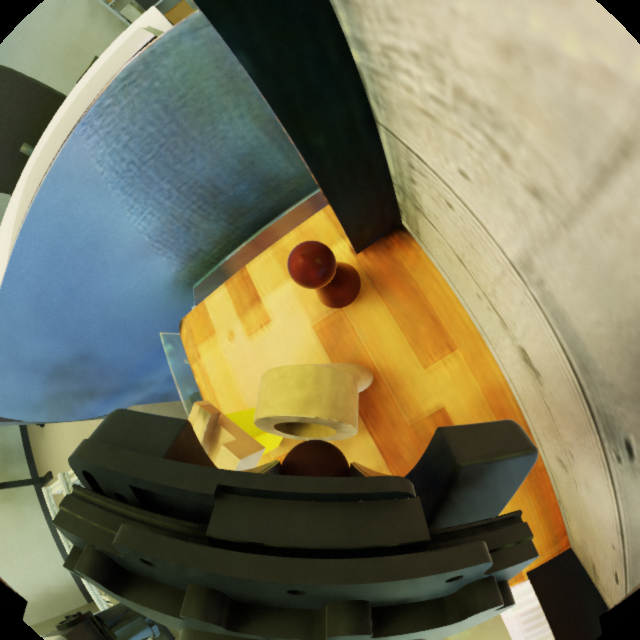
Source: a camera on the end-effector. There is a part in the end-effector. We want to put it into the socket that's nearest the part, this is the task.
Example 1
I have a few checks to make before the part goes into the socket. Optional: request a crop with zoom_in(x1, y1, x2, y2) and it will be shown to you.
zoom_in(250, 370, 440, 560)
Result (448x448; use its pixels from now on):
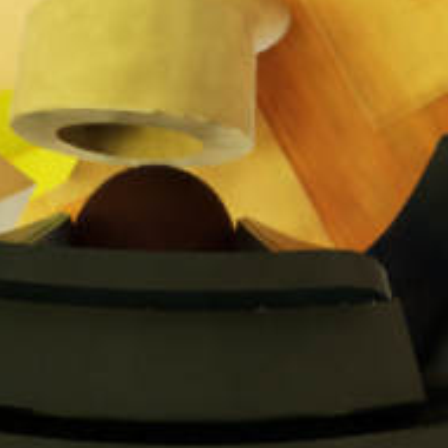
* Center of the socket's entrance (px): (130, 143)
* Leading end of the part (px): (160, 165)
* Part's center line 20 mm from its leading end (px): (153, 247)
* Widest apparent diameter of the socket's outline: 149 px
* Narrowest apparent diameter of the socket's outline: 33 px
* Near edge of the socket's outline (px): (129, 124)
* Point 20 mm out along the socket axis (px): (122, 221)
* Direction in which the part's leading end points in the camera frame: [0.08, -0.82, 0.57]
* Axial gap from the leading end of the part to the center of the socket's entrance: 6 mm
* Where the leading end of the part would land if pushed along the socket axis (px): (162, 142)
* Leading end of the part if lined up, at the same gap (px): (127, 166)
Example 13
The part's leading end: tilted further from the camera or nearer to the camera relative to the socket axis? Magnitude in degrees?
0 degrees
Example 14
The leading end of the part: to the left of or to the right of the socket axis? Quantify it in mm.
Right, 8 mm
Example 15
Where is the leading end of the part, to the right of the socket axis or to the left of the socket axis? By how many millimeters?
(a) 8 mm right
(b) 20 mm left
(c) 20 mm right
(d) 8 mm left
a
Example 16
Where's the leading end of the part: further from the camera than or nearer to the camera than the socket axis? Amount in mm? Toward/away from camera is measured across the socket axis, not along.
Can't tell exactly from this view: somewhere between 8 mm nearer and 4 mm further. A closer look or another angle would help.
